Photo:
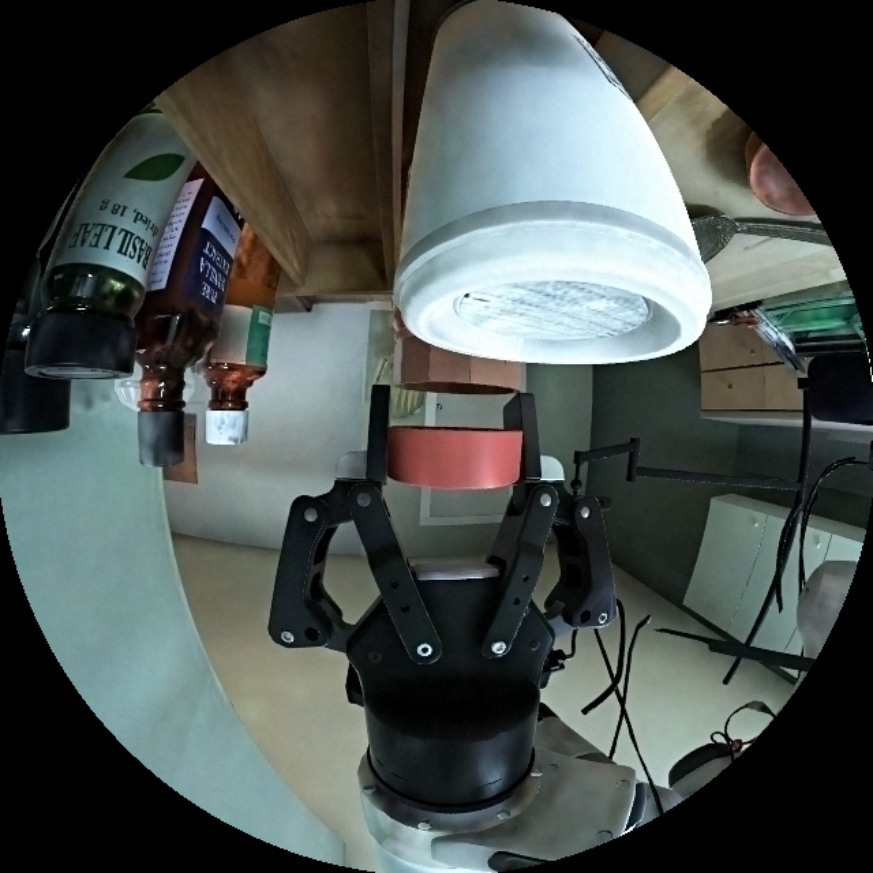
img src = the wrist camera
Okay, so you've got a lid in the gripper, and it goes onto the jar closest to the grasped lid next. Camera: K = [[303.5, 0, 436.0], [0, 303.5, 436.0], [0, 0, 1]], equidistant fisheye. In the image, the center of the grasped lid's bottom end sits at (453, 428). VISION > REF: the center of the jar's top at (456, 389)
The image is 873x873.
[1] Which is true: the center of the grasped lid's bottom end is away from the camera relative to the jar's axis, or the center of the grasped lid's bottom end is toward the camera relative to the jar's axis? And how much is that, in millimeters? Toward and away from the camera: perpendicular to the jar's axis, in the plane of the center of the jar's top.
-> Unclear from this view: somewhere between 10 mm toward and 14 mm away. A closer look or another angle would help.

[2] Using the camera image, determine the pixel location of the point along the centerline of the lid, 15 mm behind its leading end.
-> (452, 464)

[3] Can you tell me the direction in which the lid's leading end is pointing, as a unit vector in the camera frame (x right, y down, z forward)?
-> [0.03, -1.00, -0.05]

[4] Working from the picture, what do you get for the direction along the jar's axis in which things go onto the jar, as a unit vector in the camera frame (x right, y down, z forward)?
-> [0.04, -1.00, -0.07]

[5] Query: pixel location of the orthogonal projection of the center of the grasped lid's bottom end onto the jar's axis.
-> (454, 428)

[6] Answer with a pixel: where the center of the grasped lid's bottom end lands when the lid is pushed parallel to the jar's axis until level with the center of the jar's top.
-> (455, 390)

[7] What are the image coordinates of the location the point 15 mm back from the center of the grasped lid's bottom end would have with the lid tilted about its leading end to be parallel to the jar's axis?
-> (451, 464)
